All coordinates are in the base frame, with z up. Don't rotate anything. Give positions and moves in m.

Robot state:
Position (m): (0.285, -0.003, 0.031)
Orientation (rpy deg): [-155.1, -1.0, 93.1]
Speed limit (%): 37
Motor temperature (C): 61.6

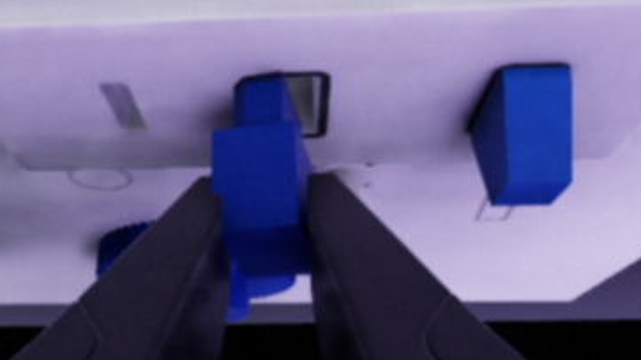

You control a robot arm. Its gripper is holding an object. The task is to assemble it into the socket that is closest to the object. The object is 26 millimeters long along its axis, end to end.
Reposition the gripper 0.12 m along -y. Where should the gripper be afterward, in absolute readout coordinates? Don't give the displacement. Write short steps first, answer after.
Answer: Now at (0.285, -0.003, 0.031)
Move by (0.000, -0.120, 0.000)
x: 0.285 + 0.000 = 0.285
y: -0.003 - 0.120 = -0.123
z: 0.031 + 0.000 = 0.031
Answer: (0.285, -0.123, 0.031)
